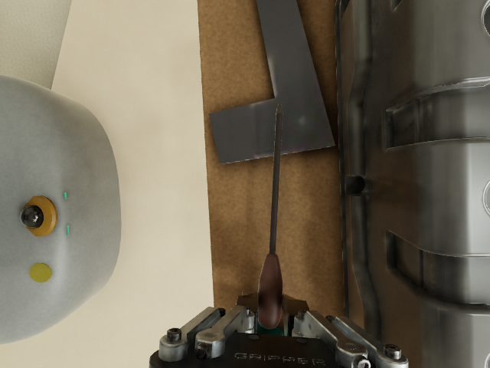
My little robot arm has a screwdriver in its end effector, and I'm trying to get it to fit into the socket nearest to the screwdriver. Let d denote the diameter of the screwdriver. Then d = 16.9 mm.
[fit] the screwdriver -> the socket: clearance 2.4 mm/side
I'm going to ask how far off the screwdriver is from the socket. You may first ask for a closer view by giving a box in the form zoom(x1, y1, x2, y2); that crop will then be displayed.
zoom(200, 238, 330, 368)
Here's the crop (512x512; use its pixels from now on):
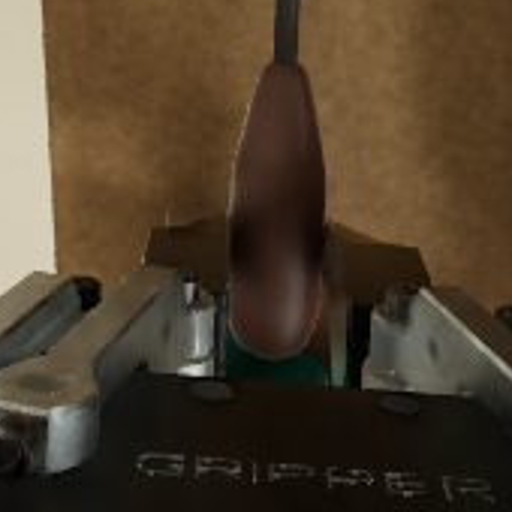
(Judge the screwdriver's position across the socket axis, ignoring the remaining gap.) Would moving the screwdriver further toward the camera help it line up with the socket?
Yes
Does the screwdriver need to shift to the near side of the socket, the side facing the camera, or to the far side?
near
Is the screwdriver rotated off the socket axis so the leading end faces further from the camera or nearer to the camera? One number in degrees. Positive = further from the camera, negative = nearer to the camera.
-1
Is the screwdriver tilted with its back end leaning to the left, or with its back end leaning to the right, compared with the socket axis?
left
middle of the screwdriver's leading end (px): (270, 345)
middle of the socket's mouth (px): (266, 371)
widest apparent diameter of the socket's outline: 126 px
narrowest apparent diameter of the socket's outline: 67 px
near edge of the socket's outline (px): (261, 406)
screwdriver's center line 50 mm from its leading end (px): (284, 73)
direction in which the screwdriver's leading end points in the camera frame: [-0.05, 1.00, 0.05]
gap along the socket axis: 1.5 mm
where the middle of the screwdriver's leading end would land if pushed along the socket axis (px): (269, 353)
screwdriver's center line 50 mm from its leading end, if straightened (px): (307, 77)
